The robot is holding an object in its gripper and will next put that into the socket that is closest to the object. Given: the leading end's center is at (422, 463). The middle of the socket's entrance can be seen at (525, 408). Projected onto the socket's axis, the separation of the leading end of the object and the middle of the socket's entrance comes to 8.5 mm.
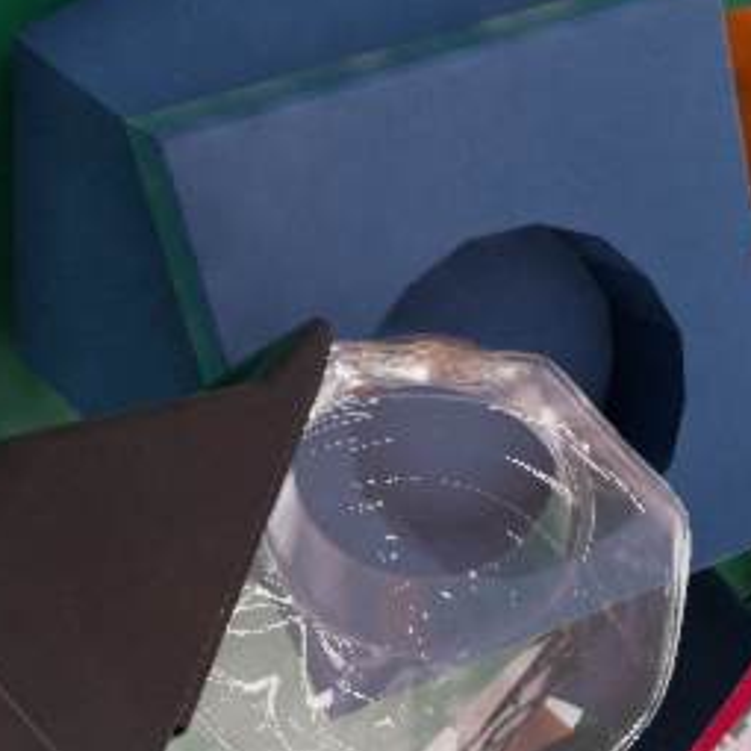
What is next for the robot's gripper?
Tilt the object's back end 20° to the right and 8° toward the top of the picture, pivoting on its leading end. Shift the object 20.2 mm to the right and 4.2 mm toward the top of the picture. Then guide it straight in.
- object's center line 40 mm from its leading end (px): (414, 620)
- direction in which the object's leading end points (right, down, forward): [0.05, -0.35, 0.94]
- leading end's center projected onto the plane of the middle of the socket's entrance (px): (405, 446)
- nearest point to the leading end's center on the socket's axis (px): (548, 423)
